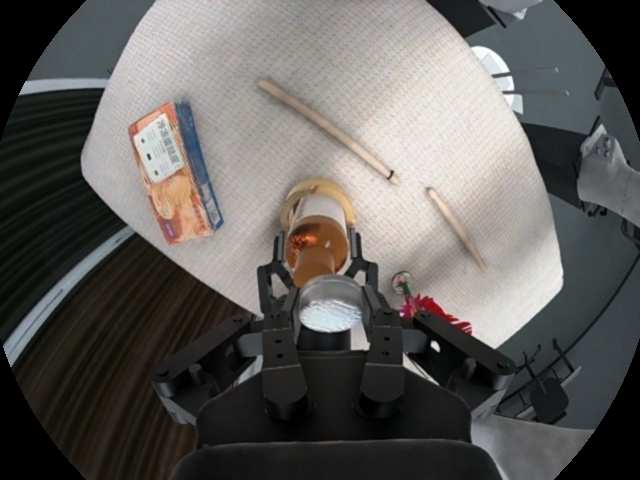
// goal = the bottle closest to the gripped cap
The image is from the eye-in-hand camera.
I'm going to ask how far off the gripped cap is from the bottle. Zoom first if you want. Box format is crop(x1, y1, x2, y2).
crop(250, 200, 400, 350)
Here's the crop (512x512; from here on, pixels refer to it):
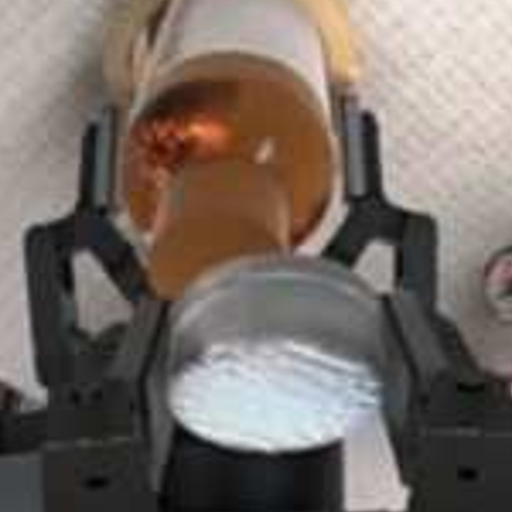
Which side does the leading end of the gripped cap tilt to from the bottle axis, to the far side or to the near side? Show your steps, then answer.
If it were straight, the gripped cap would be seen about 41° from end-on
It's seen about 53° from end-on
Its tail end leans 53 - 41 = 12° to the far side, so its leading end points to the near side
So: Near side
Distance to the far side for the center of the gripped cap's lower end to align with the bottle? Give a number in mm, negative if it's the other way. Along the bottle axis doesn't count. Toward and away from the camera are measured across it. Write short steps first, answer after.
Leading end at (276, 320), bottle at (217, 270)
Gap along the axis ≈ 34.0 mm
Pushed straight on, it lands at (271, 223)
Its miss has a component of 46.6 px to the near side
Scale that way ≈ 3.45 px/mm
Offset = 46.6 / 3.45 = 13.5 mm
So: +13.5
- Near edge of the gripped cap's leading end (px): (280, 251)
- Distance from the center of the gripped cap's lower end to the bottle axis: 18.5 mm
